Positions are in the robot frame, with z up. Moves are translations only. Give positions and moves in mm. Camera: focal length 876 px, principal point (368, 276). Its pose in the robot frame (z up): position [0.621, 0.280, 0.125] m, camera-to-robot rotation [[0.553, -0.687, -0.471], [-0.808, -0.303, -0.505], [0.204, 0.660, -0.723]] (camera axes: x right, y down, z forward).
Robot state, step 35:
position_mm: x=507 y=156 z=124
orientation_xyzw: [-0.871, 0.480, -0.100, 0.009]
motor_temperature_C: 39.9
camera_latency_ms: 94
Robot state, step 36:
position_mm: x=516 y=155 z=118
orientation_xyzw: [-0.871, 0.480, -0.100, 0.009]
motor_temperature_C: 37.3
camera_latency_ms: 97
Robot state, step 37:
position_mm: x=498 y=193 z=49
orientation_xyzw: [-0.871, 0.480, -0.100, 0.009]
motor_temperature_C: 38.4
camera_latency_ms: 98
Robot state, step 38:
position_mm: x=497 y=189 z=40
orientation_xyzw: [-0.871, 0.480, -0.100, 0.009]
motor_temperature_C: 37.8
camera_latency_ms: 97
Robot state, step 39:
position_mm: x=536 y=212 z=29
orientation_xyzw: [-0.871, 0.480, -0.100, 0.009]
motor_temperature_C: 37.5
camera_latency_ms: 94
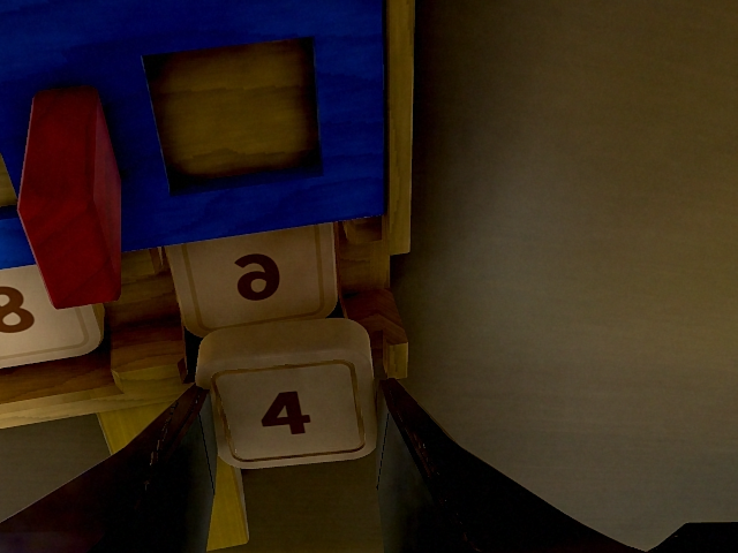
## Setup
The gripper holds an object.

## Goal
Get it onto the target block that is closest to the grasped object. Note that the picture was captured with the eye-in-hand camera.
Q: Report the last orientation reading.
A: [-0.871, 0.480, -0.100, 0.009]

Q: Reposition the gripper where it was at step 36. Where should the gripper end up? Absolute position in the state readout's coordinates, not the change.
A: x=516 y=155 z=118

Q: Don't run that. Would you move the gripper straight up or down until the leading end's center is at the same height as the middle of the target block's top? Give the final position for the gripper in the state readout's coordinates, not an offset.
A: x=536 y=212 z=14
